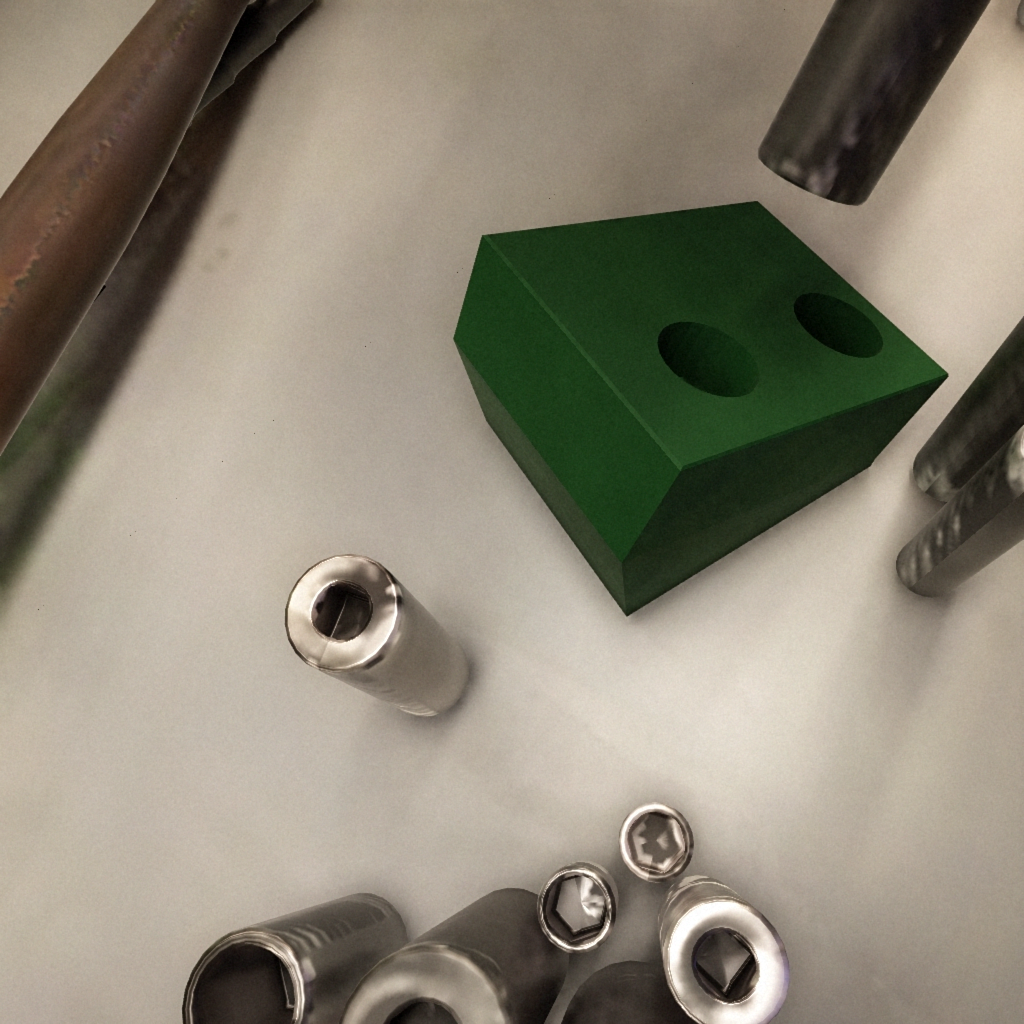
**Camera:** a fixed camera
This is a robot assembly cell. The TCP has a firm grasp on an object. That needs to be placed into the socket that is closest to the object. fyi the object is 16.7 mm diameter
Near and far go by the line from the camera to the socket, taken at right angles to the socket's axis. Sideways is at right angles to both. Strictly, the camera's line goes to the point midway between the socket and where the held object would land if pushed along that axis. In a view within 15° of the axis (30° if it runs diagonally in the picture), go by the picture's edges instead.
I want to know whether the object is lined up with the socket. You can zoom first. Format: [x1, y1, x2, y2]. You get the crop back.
[494, 0, 1024, 530]
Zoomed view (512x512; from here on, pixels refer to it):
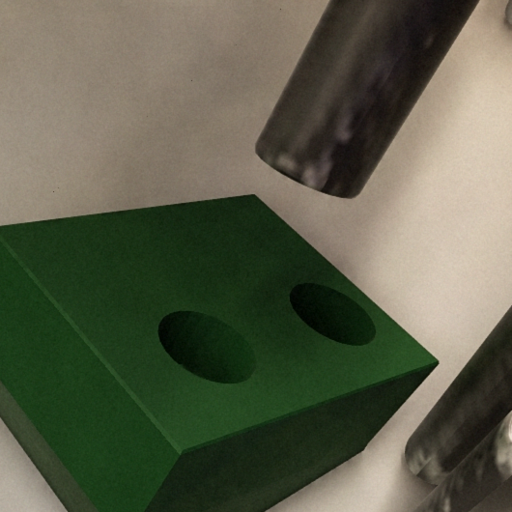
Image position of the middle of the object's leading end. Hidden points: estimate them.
(303, 174)
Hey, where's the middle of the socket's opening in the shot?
(207, 345)
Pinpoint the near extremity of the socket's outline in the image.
(191, 373)
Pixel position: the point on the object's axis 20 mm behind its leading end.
(386, 28)
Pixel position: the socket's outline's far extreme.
(222, 320)
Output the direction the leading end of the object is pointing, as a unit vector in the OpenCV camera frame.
[-0.33, 0.72, 0.60]
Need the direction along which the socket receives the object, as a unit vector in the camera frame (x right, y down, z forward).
[-0.27, 0.61, 0.74]
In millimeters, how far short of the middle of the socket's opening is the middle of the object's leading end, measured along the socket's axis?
33 mm
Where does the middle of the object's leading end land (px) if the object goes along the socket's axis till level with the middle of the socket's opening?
(204, 344)
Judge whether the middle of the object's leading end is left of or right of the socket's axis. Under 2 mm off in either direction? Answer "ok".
ok
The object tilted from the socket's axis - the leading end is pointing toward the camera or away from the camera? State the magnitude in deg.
Toward, 10.9°
